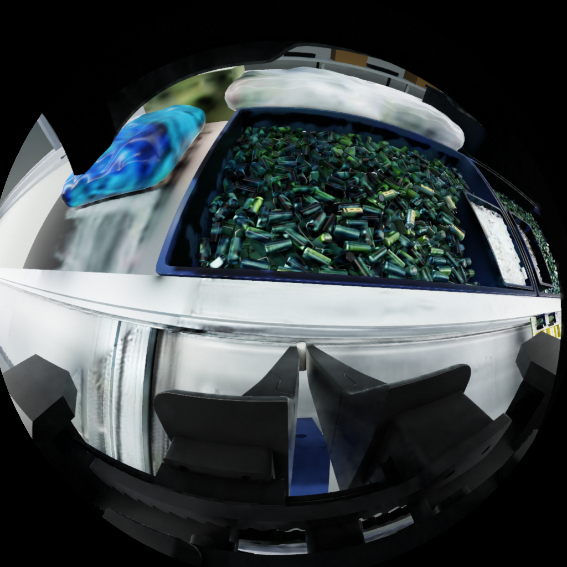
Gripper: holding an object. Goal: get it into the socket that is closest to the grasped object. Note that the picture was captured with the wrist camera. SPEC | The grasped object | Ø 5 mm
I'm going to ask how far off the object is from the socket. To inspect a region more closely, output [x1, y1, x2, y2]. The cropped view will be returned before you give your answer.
[250, 330, 390, 470]
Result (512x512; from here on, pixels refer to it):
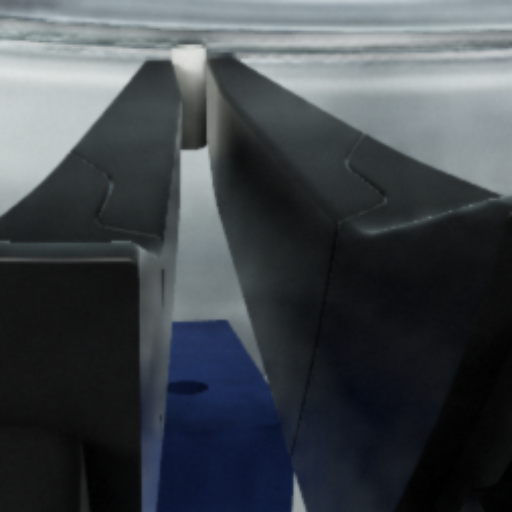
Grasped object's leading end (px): (190, 145)
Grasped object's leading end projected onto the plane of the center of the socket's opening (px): (190, 397)
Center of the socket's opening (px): (186, 387)
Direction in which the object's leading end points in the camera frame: [0.03, 0.99, -0.13]
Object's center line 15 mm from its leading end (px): (188, 47)
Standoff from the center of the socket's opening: 39.8 mm
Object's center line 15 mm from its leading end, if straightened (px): (188, 46)
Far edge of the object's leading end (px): (190, 141)
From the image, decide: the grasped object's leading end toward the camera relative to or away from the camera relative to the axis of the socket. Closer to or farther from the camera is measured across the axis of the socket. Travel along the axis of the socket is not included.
Toward
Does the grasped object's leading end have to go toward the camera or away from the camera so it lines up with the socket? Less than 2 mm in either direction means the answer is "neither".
Away
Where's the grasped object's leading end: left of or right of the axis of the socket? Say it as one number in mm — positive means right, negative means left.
0.6
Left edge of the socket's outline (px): (163, 387)
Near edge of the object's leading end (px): (190, 150)
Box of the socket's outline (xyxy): [163, 380, 208, 394]
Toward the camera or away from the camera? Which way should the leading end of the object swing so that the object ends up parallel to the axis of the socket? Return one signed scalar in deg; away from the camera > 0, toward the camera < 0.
-16
